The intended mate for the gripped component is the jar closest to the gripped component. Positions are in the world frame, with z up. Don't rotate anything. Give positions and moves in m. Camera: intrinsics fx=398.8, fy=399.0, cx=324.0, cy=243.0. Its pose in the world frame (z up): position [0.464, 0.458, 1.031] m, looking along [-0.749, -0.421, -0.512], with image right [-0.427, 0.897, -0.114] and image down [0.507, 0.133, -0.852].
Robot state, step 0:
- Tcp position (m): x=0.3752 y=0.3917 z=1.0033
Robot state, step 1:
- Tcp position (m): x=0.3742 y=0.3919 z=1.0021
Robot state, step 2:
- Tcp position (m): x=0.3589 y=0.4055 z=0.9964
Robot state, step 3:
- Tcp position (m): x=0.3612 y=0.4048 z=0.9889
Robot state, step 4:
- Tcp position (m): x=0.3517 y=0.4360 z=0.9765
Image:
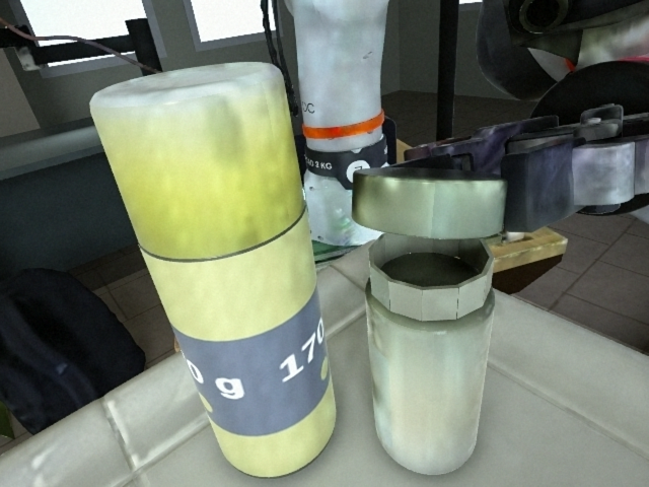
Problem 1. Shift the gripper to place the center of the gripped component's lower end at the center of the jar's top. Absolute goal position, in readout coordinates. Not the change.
x=0.3496 y=0.4370 z=0.9644

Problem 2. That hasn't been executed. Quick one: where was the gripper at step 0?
x=0.3752 y=0.3917 z=1.0033
